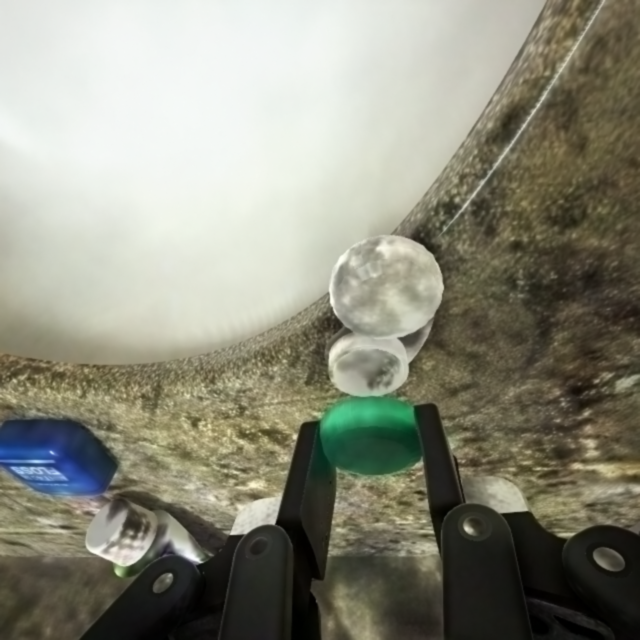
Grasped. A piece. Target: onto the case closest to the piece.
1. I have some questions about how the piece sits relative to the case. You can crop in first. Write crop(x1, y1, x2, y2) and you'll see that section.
crop(270, 300, 460, 490)
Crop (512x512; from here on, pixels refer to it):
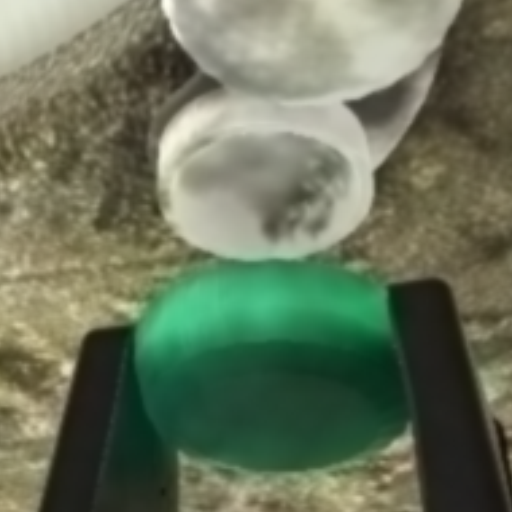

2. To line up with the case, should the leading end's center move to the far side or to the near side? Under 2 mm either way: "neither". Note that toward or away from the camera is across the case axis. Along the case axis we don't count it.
Near side

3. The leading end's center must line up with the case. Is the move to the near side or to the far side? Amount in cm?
0.4 cm to the near side

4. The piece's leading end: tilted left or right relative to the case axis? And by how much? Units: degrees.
1° right

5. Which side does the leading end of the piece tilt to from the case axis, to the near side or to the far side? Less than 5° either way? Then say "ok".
ok

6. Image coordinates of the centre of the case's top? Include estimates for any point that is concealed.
(265,198)

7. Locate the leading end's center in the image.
(273,340)

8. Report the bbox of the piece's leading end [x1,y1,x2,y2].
[134, 256, 415, 411]

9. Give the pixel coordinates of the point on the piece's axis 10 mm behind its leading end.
(277,422)

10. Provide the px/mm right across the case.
8.0

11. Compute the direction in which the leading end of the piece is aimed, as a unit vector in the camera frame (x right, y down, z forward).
[0.06, -0.67, 0.74]

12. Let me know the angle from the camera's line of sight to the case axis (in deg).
51

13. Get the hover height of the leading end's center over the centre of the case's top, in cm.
1.8

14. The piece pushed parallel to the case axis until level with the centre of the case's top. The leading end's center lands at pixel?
(264,216)
